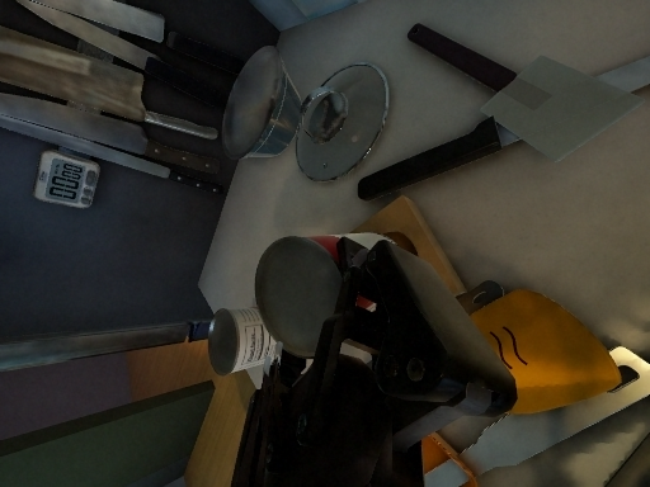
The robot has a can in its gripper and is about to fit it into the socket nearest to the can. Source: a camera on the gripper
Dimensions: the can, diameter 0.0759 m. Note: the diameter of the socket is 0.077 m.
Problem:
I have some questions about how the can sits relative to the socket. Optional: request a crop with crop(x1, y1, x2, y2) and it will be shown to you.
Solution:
crop(250, 190, 480, 420)
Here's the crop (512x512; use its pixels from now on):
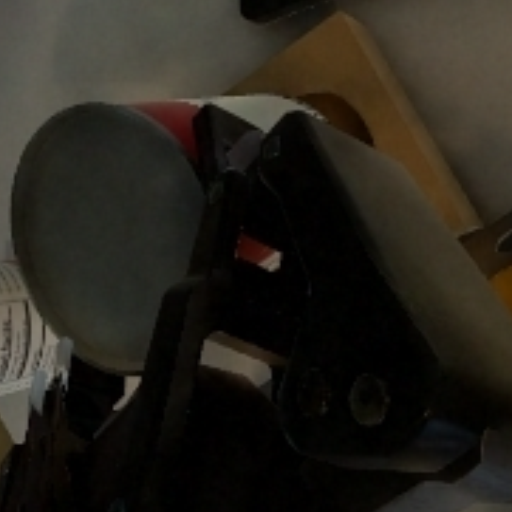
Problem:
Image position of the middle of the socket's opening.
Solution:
(293, 166)
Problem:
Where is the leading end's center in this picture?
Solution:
(266, 176)
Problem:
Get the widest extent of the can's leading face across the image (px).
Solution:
172
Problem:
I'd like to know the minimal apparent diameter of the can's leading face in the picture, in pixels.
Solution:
153
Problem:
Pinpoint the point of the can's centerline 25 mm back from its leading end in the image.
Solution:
(240, 186)
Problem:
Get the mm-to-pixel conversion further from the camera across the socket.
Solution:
1.9
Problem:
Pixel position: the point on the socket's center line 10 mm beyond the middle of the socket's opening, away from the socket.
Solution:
(282, 165)
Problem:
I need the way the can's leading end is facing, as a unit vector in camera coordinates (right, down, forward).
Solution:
[0.57, -0.07, 0.82]
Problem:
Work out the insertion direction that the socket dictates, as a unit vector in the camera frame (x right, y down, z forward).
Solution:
[0.67, 0.13, 0.73]
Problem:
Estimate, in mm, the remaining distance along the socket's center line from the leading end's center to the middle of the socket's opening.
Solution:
Can't tell exactly at this size: about 7 to 33 mm. A closer look would help.
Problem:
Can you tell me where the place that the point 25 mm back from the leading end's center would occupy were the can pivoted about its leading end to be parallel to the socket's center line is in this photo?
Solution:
(234, 174)
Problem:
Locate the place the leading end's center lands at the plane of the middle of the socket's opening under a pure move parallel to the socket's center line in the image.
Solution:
(282, 178)
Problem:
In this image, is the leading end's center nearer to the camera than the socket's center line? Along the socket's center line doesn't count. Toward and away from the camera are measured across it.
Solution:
no
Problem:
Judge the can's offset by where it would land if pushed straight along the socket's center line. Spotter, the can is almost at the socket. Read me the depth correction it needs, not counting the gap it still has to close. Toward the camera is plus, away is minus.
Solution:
+5.5 mm
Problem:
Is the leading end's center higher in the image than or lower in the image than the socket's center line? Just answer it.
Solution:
lower
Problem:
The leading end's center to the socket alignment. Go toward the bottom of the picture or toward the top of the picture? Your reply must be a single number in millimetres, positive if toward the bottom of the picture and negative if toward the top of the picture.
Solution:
-5.8
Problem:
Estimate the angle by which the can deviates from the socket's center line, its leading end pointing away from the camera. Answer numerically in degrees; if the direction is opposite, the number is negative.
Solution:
8
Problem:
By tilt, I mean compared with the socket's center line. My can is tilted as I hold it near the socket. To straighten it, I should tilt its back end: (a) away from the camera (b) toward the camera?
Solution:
a
